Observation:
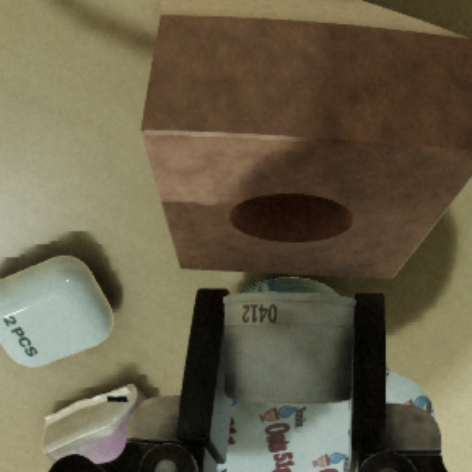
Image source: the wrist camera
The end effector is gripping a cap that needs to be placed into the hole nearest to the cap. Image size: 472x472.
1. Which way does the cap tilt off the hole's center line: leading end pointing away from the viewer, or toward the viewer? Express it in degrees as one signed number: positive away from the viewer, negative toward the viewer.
-9

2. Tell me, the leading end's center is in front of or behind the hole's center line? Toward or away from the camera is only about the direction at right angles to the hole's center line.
In front

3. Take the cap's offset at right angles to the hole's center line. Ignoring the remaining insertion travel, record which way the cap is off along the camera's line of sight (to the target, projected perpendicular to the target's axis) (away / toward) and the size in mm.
Toward, 10.7 mm

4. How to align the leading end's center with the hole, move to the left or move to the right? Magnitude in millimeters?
Left, 0.5 mm
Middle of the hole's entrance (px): (291,220)
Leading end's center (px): (291,300)
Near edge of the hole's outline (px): (291,193)
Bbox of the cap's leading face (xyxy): [222, 291, 359, 307]
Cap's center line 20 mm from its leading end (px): (288,385)
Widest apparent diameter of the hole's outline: 124 px
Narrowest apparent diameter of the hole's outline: 49 px
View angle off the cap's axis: 84°
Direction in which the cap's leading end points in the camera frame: [0.03, -0.98, 0.19]
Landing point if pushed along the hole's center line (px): (293,203)
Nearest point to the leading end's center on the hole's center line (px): (288,311)
